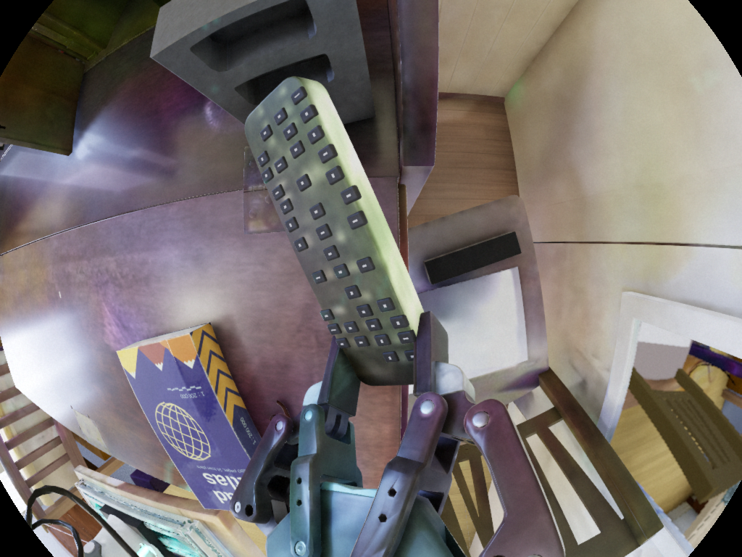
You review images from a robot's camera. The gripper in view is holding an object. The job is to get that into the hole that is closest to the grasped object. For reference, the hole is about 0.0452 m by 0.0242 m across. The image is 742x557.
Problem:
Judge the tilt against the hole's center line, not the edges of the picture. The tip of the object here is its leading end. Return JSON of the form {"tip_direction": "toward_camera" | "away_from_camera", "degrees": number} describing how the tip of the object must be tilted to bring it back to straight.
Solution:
{"tip_direction": "away_from_camera", "degrees": 3.3}
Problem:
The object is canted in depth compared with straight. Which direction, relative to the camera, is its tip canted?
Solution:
Toward the camera
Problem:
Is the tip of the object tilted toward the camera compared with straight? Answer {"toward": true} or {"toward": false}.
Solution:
{"toward": true}
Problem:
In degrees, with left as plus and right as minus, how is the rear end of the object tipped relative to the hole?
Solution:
-12.4°
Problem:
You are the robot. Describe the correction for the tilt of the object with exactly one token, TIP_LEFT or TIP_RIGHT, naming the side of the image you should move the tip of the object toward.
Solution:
TIP_RIGHT
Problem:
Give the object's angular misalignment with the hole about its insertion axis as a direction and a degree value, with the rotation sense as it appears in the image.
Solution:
anticlockwise 28.1 deg
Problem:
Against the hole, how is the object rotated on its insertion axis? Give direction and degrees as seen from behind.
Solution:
Anticlockwise 28.1°
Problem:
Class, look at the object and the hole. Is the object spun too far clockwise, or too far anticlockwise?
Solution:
anticlockwise
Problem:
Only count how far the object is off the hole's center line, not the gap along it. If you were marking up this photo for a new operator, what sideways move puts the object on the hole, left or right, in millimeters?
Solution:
Right, 4 mm
